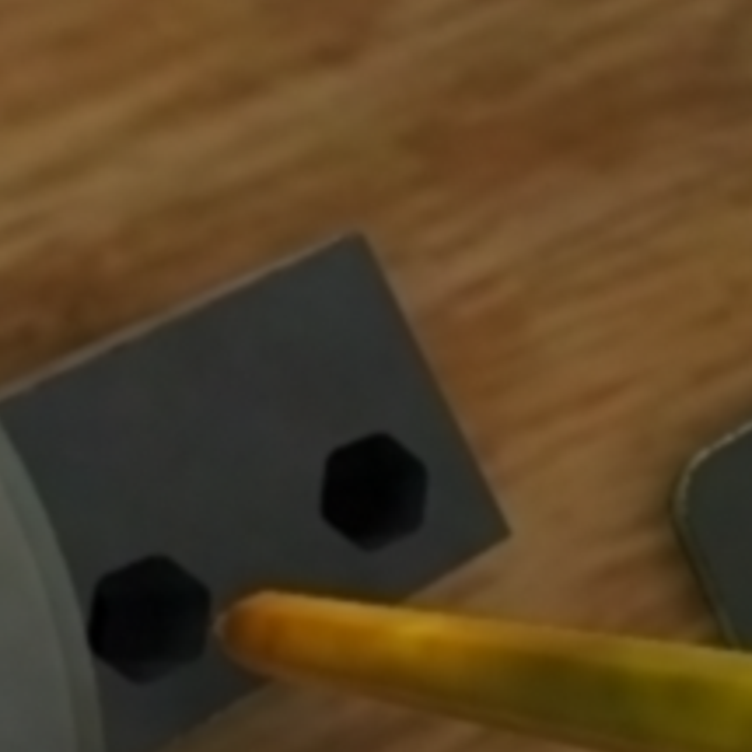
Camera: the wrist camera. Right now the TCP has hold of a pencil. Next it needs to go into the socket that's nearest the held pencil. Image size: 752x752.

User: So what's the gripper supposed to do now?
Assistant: Swing the pencil's tail end 4° up in the image and 4° away from the camera, pivoting on its leading end. Move the pencil 3 mm toward the camera. Then slide it straight in.
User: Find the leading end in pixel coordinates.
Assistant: [212, 622]
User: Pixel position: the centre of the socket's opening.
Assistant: [150, 618]
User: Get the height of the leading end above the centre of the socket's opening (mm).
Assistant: 9 mm
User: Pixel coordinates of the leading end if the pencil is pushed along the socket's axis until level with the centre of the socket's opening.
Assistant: [180, 625]
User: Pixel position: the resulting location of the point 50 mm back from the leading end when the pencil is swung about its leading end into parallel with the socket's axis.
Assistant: [420, 608]
